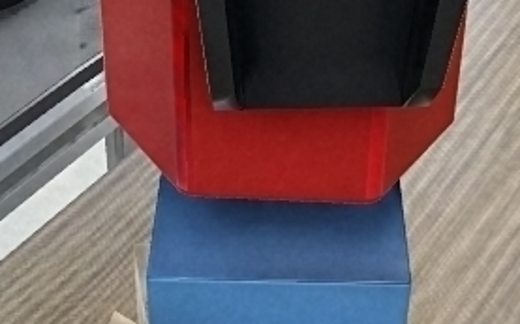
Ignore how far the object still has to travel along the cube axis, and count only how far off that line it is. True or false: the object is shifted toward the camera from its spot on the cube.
False
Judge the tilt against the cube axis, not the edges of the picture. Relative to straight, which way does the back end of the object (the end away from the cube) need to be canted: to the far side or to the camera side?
Camera side
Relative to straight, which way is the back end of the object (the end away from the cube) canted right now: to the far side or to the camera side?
Far side
